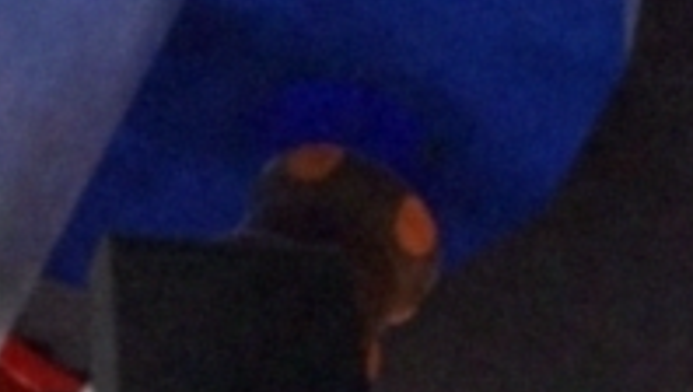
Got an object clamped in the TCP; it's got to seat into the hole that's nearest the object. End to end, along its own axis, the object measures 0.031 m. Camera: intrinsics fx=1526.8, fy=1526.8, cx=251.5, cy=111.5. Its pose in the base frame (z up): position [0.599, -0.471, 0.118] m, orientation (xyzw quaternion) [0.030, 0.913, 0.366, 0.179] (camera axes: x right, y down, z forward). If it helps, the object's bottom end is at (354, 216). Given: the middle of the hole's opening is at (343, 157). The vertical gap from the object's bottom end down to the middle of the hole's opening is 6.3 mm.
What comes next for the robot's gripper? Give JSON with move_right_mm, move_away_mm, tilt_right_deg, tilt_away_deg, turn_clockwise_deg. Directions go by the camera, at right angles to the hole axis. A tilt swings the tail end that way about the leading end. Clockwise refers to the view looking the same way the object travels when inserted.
{"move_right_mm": -2.8, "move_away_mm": 0.2, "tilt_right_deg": 12, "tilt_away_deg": 1, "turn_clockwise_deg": 0}
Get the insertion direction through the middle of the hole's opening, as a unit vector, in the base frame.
[0.00, 0.00, -1.00]
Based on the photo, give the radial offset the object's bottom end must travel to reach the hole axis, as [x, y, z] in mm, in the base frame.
[2.7, -0.9, 0.0]
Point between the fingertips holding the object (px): (168, 362)
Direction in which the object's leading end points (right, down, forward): [0.49, -0.57, 0.65]
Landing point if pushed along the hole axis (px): (372, 167)
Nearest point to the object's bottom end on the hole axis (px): (324, 206)
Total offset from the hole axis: 3 mm
